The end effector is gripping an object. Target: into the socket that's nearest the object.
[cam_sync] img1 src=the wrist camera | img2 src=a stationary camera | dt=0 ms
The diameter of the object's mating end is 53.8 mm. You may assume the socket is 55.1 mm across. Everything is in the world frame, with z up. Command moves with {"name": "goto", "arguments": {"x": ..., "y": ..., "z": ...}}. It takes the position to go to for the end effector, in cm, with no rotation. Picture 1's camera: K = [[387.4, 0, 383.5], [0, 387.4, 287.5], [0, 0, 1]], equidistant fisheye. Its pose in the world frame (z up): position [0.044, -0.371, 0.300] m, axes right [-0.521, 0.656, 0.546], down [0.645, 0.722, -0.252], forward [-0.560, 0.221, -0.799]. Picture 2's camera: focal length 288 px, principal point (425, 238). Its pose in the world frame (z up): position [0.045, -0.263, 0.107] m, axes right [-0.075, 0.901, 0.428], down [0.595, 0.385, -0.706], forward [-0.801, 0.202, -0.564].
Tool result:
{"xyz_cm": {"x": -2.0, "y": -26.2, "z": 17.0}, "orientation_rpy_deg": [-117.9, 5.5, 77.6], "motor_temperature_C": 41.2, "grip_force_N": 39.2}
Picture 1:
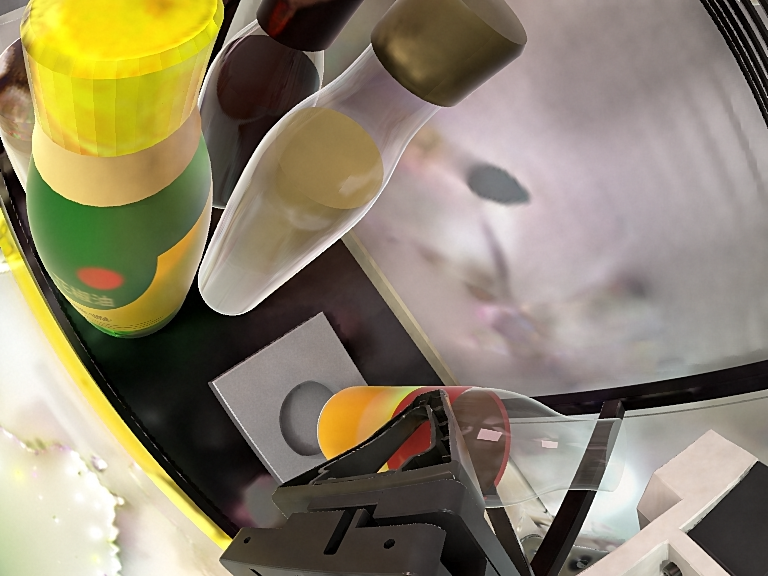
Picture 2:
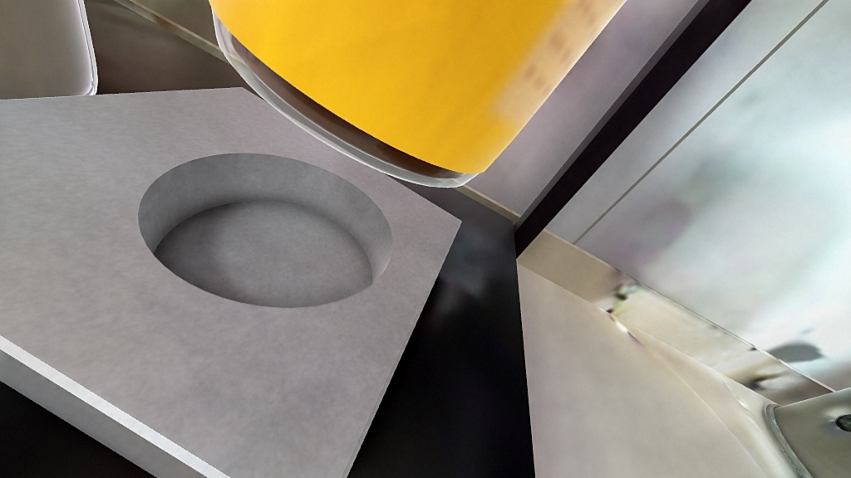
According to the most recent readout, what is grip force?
39.2 N
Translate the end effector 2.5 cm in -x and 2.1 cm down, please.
{"name": "goto", "arguments": {"x": -4.5, "y": -26.2, "z": 14.9}}
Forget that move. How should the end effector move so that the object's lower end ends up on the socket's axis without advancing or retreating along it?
{"name": "goto", "arguments": {"x": -1.8, "y": -27.1, "z": 17.0}}
